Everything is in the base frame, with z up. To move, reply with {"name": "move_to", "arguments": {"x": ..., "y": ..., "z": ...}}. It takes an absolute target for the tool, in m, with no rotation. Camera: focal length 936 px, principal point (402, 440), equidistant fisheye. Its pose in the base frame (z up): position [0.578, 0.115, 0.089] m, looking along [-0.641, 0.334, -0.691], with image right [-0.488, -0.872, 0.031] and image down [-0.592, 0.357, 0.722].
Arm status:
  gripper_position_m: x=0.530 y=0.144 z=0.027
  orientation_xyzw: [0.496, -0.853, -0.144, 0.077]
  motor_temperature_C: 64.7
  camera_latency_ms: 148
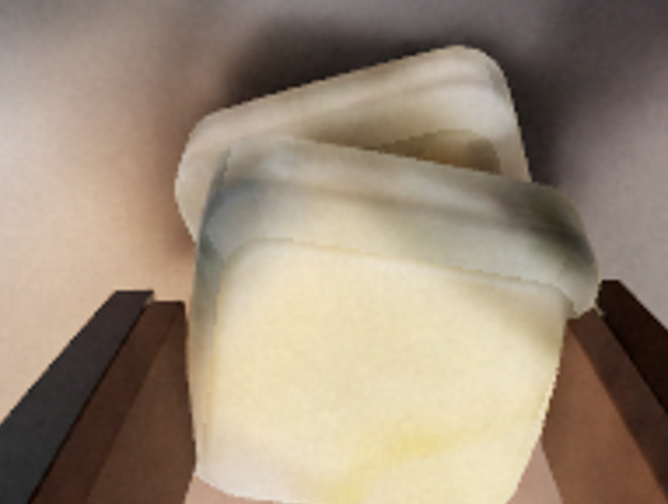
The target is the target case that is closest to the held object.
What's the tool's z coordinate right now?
0.027 m

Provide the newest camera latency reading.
148 ms

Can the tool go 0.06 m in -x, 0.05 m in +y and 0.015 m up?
{"name": "move_to", "arguments": {"x": 0.470, "y": 0.194, "z": 0.042}}
